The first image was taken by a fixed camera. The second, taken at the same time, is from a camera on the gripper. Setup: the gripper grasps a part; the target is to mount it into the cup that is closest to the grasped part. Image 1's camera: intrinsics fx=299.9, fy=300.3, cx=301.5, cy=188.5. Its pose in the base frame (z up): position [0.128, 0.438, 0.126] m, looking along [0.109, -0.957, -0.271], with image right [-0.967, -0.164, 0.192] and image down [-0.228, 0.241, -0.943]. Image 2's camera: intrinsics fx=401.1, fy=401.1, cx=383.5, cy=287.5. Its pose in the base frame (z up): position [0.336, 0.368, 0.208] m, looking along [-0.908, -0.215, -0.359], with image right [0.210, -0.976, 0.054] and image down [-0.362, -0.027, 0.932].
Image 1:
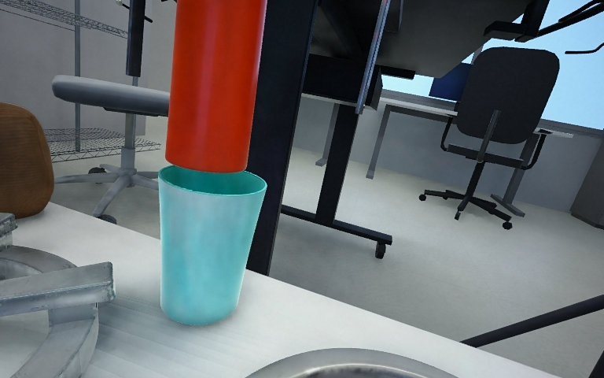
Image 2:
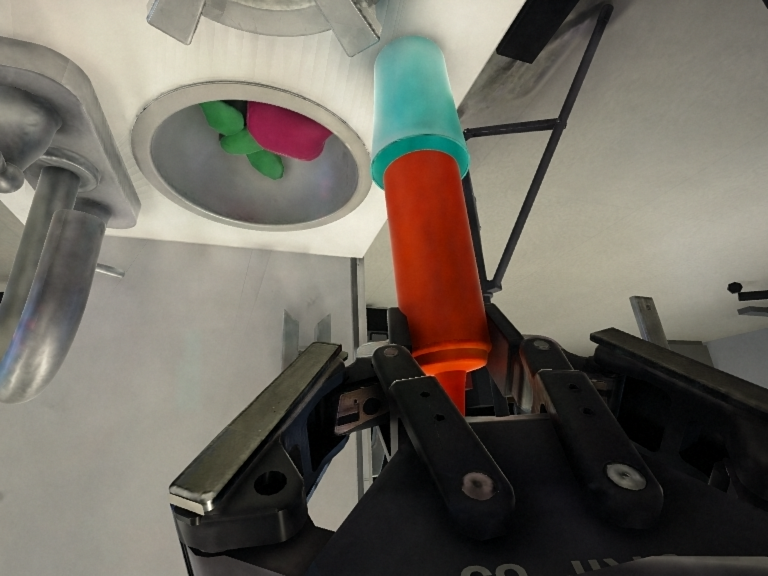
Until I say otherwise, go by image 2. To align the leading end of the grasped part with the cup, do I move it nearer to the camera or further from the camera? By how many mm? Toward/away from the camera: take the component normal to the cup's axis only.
further, 4 mm
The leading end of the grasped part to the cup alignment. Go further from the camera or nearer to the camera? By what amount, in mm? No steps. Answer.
further, 4 mm
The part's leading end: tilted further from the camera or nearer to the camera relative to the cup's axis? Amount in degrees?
0°
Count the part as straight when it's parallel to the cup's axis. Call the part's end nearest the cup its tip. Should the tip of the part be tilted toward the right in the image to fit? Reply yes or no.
yes
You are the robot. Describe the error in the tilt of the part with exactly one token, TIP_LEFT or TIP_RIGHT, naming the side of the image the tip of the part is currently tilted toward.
TIP_LEFT
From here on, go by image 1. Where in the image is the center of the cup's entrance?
(215, 177)
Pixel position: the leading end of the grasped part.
(207, 163)
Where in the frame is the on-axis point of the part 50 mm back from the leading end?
(219, 46)
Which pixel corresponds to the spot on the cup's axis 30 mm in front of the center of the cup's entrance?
(223, 111)
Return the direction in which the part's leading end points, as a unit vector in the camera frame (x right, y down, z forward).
[-0.18, 0.95, 0.24]
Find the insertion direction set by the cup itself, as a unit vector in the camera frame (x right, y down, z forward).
[-0.19, 0.94, 0.27]
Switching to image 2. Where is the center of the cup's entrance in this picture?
(419, 169)
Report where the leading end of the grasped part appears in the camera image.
(420, 174)
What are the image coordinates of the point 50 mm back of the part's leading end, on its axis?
(434, 270)
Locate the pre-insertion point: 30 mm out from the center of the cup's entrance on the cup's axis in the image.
(425, 223)
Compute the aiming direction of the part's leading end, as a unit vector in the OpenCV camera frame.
[-0.09, -0.93, 0.37]
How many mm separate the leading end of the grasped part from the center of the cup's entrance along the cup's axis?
6 mm
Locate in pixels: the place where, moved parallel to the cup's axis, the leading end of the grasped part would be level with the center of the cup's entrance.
(419, 163)
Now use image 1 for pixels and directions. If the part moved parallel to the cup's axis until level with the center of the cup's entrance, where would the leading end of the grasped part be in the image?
(205, 176)
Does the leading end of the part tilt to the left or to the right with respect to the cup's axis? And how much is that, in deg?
0°
